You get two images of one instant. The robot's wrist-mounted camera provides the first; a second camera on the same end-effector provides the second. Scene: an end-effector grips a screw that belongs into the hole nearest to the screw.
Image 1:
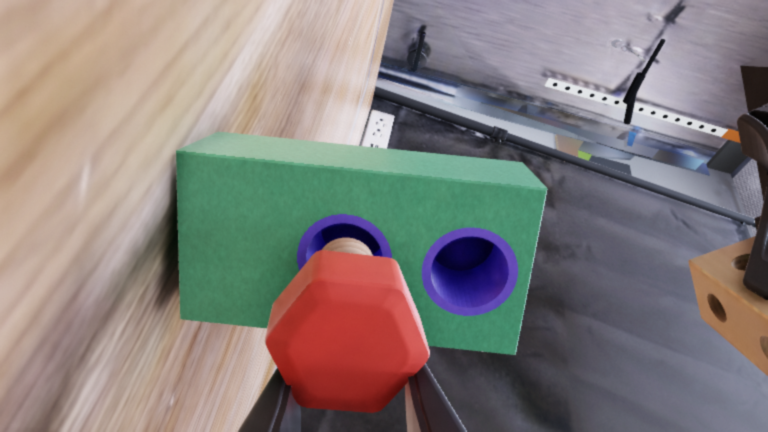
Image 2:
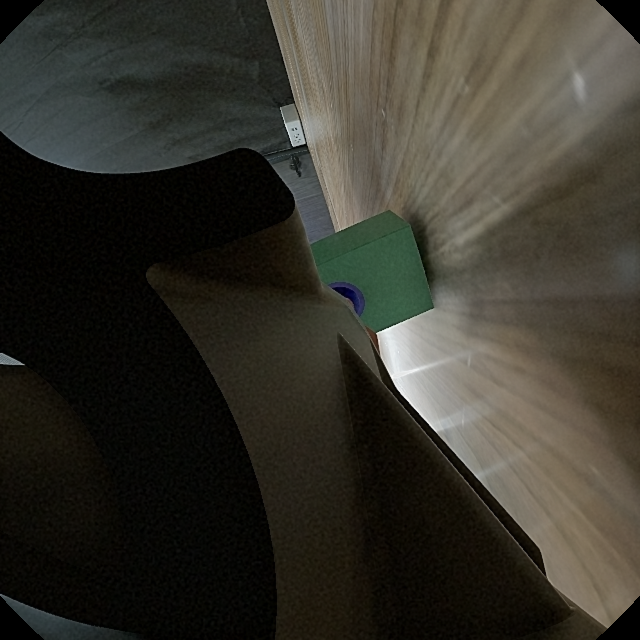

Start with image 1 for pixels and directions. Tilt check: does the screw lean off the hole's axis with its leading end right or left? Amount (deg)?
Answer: Left, 7°
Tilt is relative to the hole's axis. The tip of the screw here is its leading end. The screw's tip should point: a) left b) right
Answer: b
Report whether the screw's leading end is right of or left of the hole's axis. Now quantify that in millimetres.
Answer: Right, 0.4 mm
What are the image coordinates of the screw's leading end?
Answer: (345, 262)
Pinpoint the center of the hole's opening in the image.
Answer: (344, 259)
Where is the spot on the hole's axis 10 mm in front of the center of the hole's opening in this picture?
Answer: (338, 278)
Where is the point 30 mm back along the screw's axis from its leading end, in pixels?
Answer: (348, 337)
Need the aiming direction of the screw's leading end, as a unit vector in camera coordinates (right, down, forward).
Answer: [-0.08, -0.33, 0.94]
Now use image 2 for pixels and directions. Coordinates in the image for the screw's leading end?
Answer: (338, 308)
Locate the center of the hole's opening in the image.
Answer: (338, 305)
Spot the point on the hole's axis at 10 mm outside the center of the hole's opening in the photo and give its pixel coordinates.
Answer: (342, 319)
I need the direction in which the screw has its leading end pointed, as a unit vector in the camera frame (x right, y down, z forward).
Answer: [0.05, -0.58, 0.81]
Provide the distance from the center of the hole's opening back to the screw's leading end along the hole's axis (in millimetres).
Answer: 1.4 mm
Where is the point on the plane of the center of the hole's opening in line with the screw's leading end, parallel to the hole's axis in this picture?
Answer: (338, 306)
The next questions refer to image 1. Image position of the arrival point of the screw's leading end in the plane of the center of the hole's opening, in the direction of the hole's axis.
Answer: (346, 259)
